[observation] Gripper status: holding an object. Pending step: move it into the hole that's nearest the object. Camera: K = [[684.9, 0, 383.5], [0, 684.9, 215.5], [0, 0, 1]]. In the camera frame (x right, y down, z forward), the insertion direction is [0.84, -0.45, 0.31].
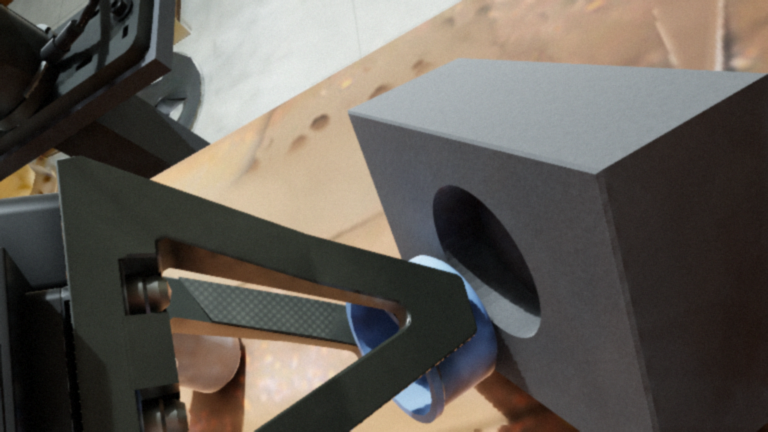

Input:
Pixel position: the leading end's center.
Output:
[455, 312]

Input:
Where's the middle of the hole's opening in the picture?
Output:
[482, 262]

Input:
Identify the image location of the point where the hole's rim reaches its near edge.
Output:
[514, 240]

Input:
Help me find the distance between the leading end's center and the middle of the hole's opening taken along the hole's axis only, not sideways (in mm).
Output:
2.4

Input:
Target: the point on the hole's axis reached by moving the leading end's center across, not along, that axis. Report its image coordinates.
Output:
[473, 267]

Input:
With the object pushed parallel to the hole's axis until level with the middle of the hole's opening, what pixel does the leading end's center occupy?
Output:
[463, 307]

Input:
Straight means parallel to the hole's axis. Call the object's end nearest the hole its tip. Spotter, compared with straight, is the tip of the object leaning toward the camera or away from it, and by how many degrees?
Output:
Away from the camera, 7°

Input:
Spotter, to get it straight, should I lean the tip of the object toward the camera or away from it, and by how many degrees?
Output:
Toward the camera, 7°

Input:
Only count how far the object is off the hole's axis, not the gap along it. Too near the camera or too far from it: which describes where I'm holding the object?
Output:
Too far from it.
